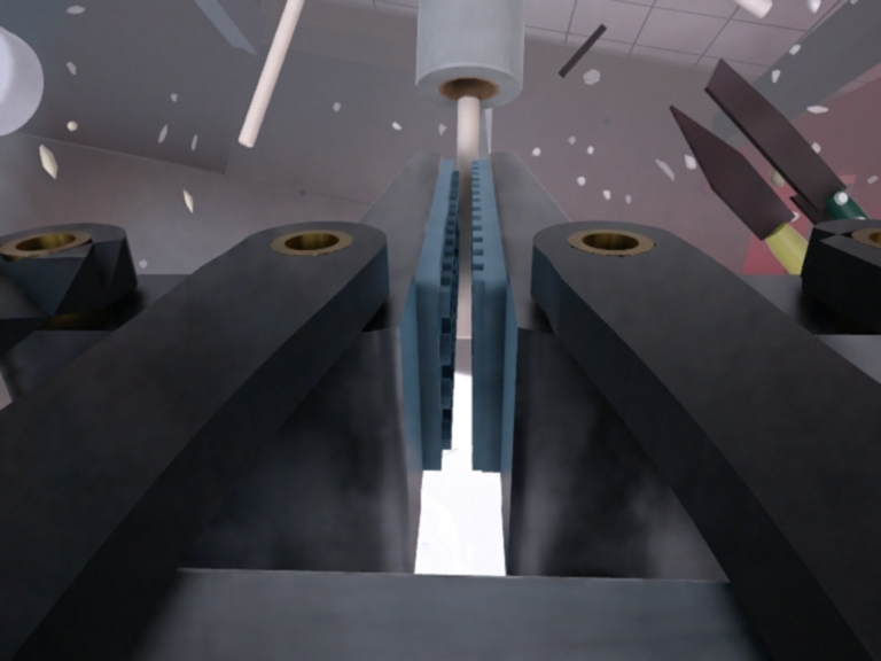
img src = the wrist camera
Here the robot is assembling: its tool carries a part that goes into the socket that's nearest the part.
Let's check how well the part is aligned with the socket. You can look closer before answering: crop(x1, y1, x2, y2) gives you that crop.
crop(350, 20, 610, 280)
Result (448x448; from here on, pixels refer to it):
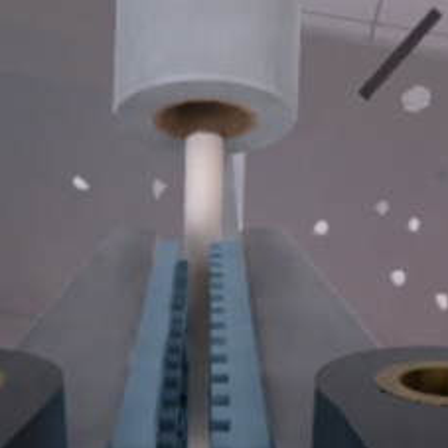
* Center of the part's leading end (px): (204, 135)
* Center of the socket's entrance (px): (204, 121)
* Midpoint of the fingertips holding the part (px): (198, 348)
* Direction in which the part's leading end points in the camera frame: [0.02, -1.00, -0.01]
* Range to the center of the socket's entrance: 12.1 cm
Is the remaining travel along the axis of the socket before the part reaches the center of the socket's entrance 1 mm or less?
Yes
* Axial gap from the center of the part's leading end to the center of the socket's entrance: 0 mm
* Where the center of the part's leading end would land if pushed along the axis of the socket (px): (204, 134)
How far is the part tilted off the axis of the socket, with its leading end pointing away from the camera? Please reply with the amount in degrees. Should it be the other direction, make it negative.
-2
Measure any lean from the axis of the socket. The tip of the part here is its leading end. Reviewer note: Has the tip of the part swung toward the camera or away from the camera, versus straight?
The tip has swung 2° toward the camera.
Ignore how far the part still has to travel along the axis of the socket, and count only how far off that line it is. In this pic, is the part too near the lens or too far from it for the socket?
Too far
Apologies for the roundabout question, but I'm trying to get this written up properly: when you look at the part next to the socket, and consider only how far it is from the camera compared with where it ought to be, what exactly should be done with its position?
Move it closer to the camera
